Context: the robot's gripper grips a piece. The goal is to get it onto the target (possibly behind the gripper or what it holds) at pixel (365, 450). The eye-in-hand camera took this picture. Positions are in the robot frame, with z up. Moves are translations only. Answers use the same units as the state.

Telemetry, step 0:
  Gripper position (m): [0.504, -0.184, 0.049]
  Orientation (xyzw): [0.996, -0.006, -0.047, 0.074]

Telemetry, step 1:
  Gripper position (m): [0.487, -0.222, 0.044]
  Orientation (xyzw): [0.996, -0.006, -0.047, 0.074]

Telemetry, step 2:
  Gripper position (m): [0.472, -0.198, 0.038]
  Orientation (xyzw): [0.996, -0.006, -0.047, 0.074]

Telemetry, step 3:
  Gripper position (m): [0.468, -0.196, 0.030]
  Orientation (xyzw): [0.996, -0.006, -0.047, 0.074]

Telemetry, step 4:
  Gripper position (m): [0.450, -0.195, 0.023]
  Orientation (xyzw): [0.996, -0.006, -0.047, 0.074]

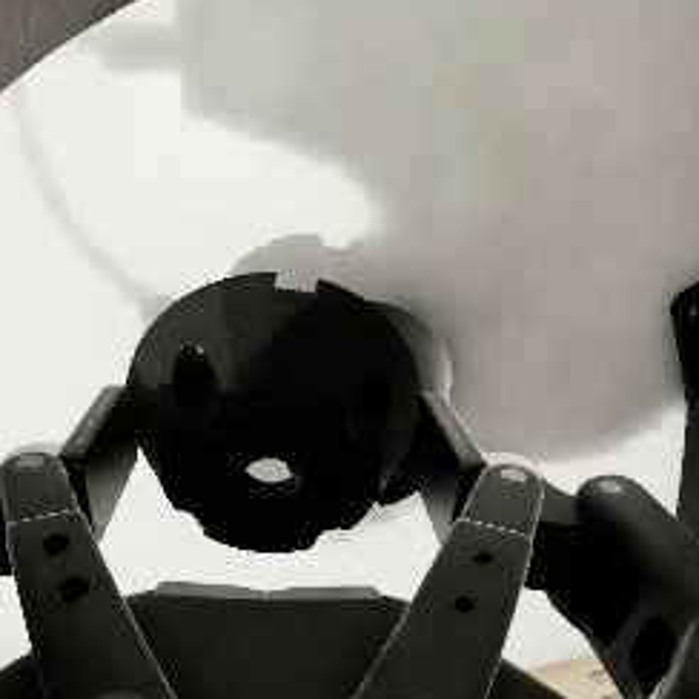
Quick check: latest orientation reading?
[0.996, -0.006, -0.047, 0.074]
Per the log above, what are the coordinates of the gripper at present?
[0.450, -0.195, 0.023]
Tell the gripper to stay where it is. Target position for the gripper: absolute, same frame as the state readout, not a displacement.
[0.450, -0.195, 0.023]
